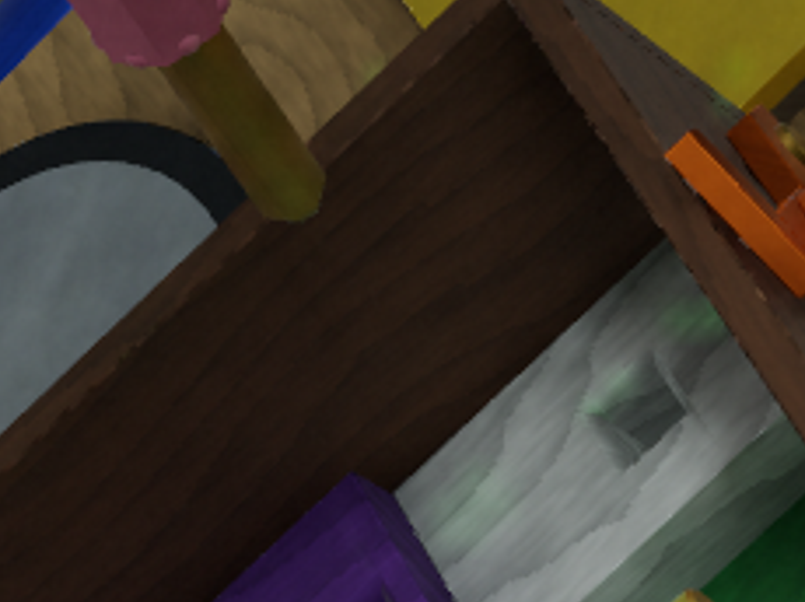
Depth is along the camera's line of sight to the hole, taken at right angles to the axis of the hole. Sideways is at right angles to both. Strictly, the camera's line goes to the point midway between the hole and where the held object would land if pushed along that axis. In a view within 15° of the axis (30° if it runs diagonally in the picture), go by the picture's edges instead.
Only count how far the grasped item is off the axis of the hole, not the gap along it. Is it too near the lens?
Yes

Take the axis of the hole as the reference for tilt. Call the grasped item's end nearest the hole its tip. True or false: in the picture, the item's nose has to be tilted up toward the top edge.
True

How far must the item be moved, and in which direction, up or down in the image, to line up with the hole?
1.4 mm up

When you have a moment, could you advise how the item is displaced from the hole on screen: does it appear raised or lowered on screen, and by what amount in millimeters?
Lowered, 1.4 mm

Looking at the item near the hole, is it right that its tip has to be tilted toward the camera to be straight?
Yes

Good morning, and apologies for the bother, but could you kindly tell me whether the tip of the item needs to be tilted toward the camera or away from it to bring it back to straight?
Toward
